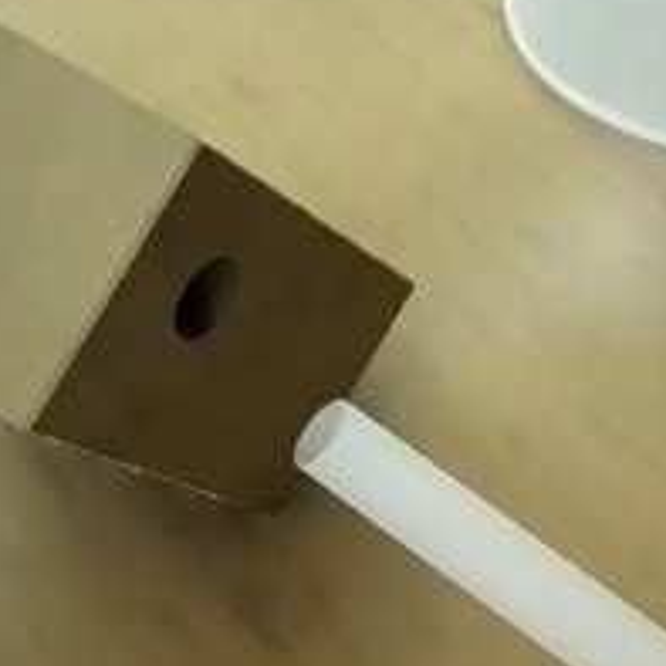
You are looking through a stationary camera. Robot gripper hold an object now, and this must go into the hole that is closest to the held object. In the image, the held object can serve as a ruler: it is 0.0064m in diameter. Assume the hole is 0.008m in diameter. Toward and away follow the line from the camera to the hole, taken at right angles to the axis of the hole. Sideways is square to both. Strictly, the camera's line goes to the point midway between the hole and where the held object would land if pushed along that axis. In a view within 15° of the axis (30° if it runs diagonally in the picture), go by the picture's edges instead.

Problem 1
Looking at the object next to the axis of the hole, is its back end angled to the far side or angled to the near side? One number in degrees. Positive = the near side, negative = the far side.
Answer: -3
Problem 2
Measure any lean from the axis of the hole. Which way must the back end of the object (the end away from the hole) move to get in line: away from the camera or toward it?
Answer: Toward it
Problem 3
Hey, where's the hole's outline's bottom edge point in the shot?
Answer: [181, 339]
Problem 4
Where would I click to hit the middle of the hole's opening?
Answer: [207, 298]
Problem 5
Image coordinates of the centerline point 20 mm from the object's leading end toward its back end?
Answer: [513, 573]
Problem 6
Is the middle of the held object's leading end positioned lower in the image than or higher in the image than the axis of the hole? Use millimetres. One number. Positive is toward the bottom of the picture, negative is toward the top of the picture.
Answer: 4.4
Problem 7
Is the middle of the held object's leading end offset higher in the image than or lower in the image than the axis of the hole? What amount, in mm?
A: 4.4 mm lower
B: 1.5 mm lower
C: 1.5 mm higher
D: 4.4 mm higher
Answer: A
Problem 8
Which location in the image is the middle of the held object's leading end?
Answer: [320, 432]
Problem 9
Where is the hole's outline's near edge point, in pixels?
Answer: [187, 284]
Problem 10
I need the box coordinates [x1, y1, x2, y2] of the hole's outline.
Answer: [174, 255, 239, 340]
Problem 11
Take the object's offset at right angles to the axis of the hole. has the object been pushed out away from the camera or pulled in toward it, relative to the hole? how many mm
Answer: pushed out away from the camera, 2.8 mm
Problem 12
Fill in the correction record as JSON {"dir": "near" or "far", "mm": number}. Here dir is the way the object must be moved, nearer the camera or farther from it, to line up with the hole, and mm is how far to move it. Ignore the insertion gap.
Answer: {"dir": "near", "mm": 2.8}
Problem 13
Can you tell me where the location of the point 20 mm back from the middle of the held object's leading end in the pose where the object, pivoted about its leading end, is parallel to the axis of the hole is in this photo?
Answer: [517, 558]
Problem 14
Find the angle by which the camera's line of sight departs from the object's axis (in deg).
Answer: 68°
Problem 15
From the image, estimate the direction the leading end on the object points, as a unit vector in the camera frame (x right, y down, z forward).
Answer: [-0.76, -0.50, 0.43]
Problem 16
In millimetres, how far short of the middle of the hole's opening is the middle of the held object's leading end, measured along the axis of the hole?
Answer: 14.2 mm
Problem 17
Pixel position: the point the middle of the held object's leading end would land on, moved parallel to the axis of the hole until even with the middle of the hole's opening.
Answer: [192, 351]
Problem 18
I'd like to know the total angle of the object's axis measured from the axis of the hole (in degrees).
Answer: 4°
